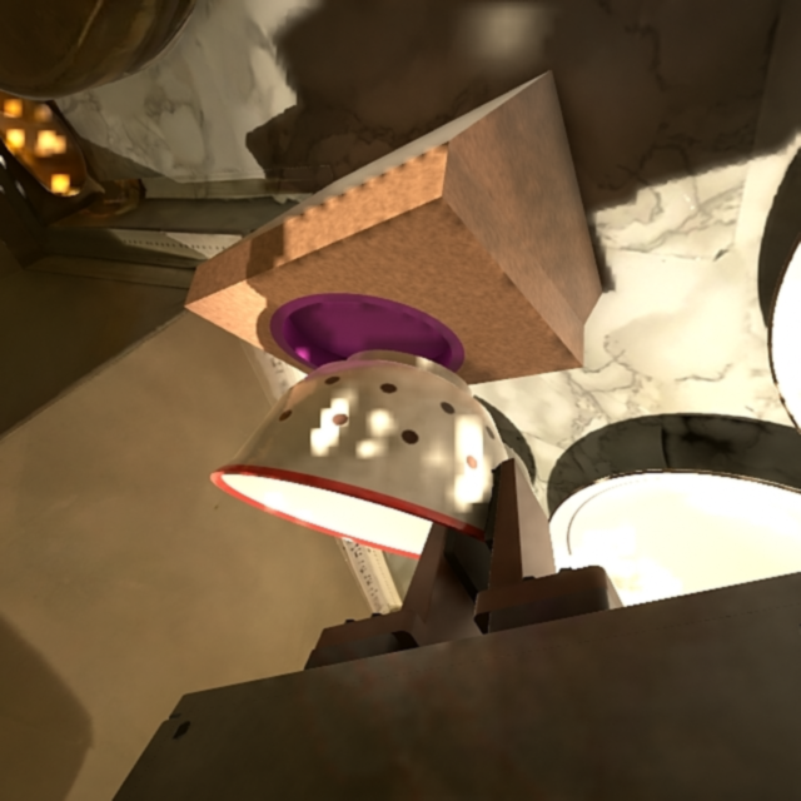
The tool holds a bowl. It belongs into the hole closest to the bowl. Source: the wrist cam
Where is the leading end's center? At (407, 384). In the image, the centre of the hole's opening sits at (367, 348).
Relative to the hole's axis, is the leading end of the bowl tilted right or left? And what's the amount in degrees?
7° right
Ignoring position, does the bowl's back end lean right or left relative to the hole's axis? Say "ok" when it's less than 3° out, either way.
left
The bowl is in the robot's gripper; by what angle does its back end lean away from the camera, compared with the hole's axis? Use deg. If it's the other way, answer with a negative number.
-1
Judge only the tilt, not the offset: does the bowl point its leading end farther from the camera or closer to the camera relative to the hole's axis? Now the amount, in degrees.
1° farther
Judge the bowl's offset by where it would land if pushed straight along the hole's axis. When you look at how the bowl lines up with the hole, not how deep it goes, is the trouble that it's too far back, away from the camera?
No
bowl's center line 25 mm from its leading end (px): (391, 440)
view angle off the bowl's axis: 66°
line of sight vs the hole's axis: 64°
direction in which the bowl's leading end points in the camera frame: [0.26, -0.89, 0.37]
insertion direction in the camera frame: [0.14, -0.92, 0.36]
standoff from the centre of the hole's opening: 20 mm
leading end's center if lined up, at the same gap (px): (359, 389)
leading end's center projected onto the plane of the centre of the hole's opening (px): (414, 341)
